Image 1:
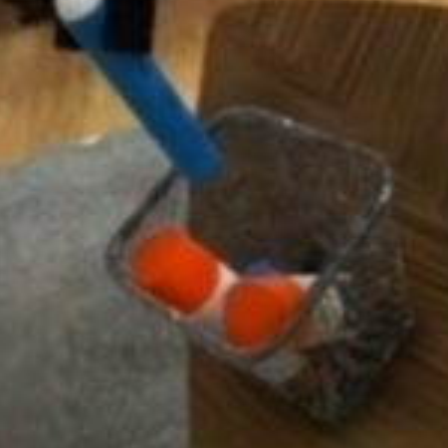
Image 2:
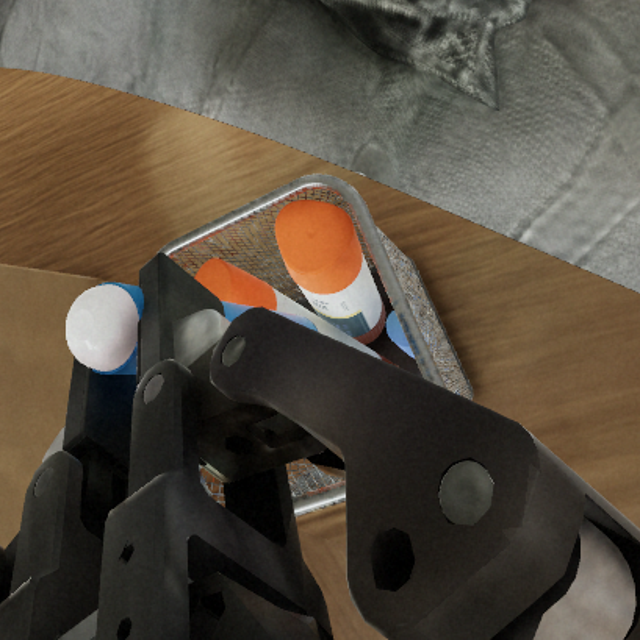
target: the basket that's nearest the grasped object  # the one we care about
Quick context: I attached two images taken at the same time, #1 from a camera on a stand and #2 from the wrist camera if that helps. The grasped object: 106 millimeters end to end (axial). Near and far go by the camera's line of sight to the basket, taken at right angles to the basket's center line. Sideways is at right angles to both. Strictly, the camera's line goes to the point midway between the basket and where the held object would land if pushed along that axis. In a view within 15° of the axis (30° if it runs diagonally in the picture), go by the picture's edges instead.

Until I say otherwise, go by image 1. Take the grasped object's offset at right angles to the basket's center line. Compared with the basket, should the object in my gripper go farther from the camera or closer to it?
It should go closer to the camera.
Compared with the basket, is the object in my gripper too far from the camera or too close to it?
It's too far from the camera.
